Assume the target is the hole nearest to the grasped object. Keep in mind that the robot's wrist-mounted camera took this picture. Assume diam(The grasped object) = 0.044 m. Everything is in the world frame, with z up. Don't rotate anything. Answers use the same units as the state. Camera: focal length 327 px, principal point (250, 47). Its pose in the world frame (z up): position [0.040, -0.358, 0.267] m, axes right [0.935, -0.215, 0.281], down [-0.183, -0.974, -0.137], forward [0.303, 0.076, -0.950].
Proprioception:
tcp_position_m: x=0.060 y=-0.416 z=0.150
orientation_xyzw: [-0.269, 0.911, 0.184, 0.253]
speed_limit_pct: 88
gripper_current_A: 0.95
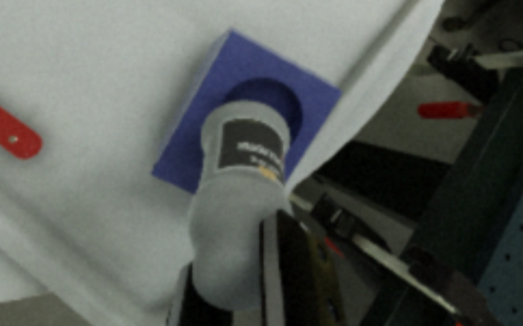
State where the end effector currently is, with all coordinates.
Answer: x=0.060 y=-0.416 z=0.150

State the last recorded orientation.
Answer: [-0.269, 0.911, 0.184, 0.253]
